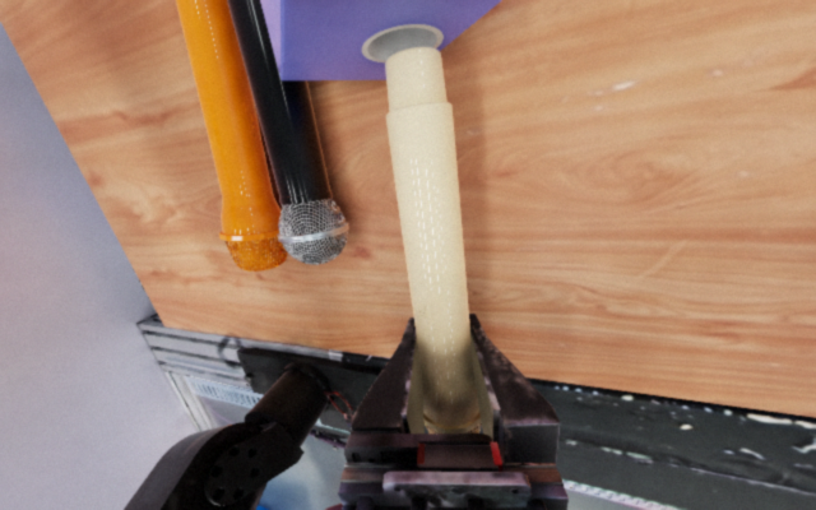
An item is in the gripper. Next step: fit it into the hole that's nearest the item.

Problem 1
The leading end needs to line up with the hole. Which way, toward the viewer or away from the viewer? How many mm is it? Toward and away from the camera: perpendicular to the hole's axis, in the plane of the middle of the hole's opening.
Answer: away, 6.3 mm
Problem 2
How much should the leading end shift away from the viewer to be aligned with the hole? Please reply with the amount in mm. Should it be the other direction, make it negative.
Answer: +6.3
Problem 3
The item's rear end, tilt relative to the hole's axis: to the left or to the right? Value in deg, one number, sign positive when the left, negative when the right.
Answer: 0
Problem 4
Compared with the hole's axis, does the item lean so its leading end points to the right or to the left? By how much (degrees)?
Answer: 0 degrees
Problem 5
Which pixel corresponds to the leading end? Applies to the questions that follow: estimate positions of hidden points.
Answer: x=412, y=58
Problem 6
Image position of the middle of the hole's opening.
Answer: x=402, y=46
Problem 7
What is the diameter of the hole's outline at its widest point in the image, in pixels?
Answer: 71 px
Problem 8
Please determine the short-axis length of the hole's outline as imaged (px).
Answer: 30 px
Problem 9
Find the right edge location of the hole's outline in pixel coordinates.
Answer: x=437, y=39
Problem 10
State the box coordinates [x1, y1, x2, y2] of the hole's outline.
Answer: [367, 27, 437, 60]
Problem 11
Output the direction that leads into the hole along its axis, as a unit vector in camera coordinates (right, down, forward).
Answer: [-0.13, -0.93, -0.34]
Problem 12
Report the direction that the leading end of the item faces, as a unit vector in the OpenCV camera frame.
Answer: [-0.14, -0.93, -0.34]
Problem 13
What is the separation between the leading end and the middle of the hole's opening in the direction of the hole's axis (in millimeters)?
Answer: 7.3 mm
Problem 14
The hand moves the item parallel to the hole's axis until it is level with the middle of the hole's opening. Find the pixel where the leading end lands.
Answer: x=410, y=38
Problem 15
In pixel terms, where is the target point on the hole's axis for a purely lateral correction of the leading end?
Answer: x=404, y=65
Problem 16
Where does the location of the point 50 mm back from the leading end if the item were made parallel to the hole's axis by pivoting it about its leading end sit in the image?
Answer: x=425, y=175
